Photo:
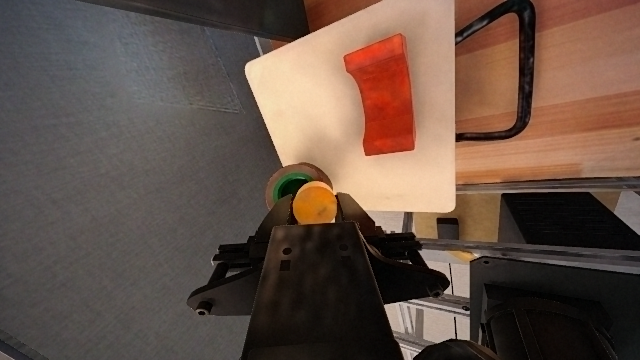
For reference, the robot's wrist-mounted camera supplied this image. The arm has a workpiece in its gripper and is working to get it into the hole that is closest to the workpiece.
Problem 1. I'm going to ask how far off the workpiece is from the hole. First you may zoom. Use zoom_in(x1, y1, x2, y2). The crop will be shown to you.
zoom_in(220, 100, 370, 250)
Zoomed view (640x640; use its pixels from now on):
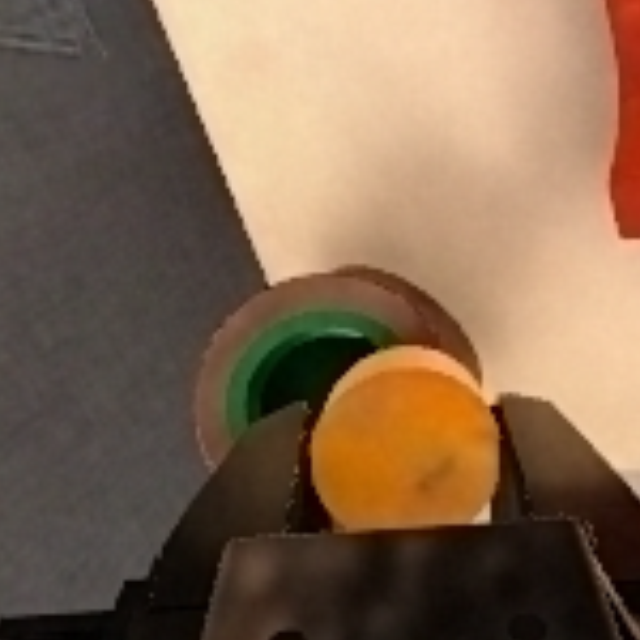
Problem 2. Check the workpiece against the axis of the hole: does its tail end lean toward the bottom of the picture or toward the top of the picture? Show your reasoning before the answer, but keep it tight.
Leading end at (405, 421)
20 mm back along its center line: (405, 450)
If it were straight, that would be at (403, 423)
The difference has a component of 27.2 px toward the bottom of the picture
At about 6.87 px/mm, that's 27.2 / 6.87 = 4.0 mm
Its tail end leans asin(4.0 / 20) = 12° that way, so its leading end points toward the top of the picture
Answer: down
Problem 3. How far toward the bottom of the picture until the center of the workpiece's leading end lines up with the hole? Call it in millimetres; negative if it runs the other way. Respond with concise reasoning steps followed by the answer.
Leading end at (405, 421), hole at (325, 402)
Gap along the axis ≈ 5.3 mm
Pushed straight in, it lands at (406, 420)
Its miss has a component of 18.2 px toward the bottom of the picture
Scale that way ≈ 5.71 px/mm
Offset = 18.2 / 5.71 = 3.2 mm
Answer: -3.2
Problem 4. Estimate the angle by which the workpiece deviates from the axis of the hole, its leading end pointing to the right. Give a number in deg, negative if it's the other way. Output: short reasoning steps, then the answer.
Leading end at (405, 421)
20 mm back along its center line: (405, 450)
If it were straight, that would be at (403, 423)
The difference has a component of 2.8 px to the right
At about 6.84 px/mm, that's 2.8 / 6.84 = 0.4 mm
Its tail end leans asin(0.4 / 20) = 1° that way, so its leading end points to the left
Answer: -1
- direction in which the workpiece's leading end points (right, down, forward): [-0.03, -0.12, 0.99]
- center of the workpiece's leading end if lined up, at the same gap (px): (321, 402)
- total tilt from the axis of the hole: 11°
